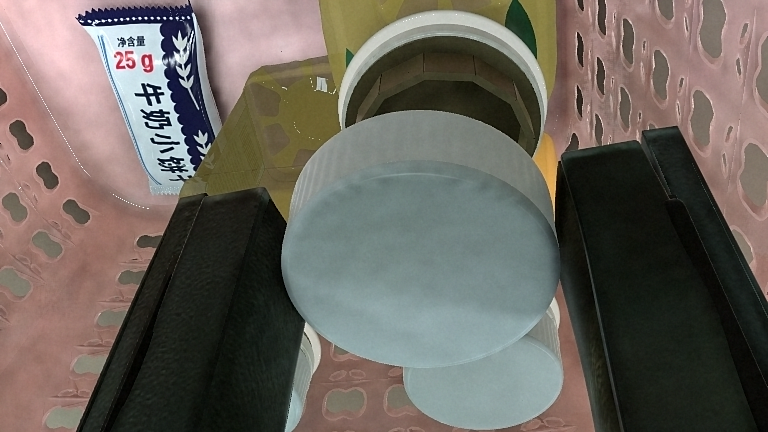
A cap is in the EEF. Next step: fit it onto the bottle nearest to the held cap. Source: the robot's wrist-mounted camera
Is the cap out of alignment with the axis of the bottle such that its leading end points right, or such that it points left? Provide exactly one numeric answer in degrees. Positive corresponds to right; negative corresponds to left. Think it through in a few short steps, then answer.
Leading end at (419, 223)
10 mm back along its center line: (418, 269)
If it were straight, that would be at (418, 268)
The difference has a component of 0.3 px right
At about 7.24 px/mm, that's 0.3 / 7.24 = 0.0 mm
Its tail end leans asin(0.0 / 10) = 0° that way
Answer: 0

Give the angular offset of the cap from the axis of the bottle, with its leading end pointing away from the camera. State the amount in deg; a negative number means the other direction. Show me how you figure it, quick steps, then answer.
If it were straight, the cap would be seen about 38° from end-on
It's seen about 39° from end-on
Its tail end leans 39 - 38 = 1° farther from the camera, so its leading end points closer to the camera
Answer: -1

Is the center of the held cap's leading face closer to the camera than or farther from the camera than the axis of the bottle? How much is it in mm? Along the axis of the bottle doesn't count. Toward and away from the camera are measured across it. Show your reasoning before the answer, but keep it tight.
Leading end at (419, 223), bottle at (442, 155)
Gap along the axis ≈ 23.3 mm
Pushed straight on, it lands at (421, 144)
Its miss has a component of 11.3 px closer to the camera
Scale that way ≈ 4.72 px/mm
Offset = 11.3 / 4.72 = 2.4 mm
Answer: Closer, 2.4 mm

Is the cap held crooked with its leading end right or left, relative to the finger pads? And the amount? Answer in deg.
Left, 1 deg

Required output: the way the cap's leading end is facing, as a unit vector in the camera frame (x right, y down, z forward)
[0.06, -0.62, 0.78]

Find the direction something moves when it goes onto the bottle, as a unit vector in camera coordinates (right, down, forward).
[0.06, -0.61, 0.79]
